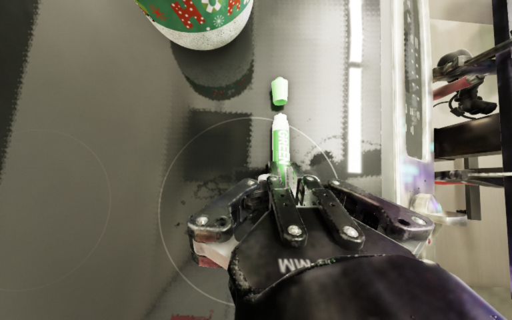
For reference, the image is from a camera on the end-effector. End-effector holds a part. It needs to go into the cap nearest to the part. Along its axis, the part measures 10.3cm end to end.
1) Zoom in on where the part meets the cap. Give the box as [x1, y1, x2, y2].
[220, 70, 320, 170]
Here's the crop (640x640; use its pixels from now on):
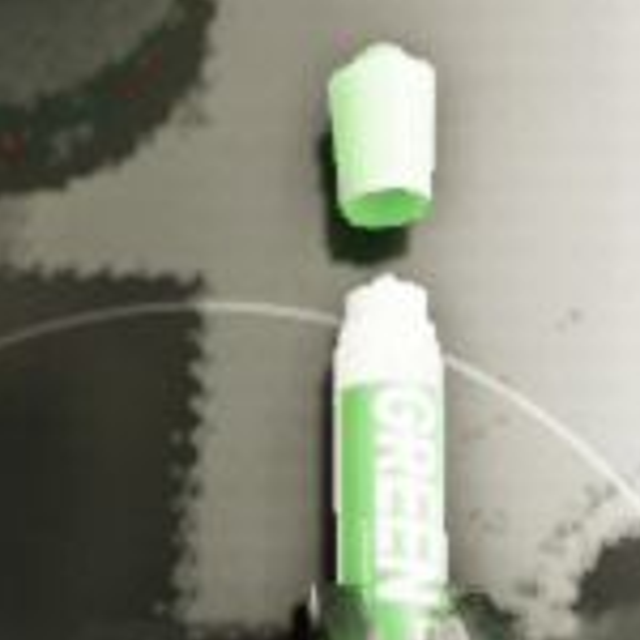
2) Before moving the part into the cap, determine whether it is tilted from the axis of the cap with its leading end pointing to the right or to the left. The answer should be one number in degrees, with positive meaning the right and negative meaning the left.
1
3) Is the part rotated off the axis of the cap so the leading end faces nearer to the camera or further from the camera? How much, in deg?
1 deg further
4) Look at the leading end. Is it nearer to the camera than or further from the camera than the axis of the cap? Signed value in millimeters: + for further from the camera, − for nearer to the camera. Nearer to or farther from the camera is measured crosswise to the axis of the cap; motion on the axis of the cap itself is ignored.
-2.1
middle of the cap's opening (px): (385, 208)
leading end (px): (385, 276)
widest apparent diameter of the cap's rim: 82 px
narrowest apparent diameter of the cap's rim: 36 px
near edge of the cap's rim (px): (384, 189)
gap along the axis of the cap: 13.4 mm
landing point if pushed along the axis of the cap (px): (383, 203)
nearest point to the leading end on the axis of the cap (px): (388, 281)
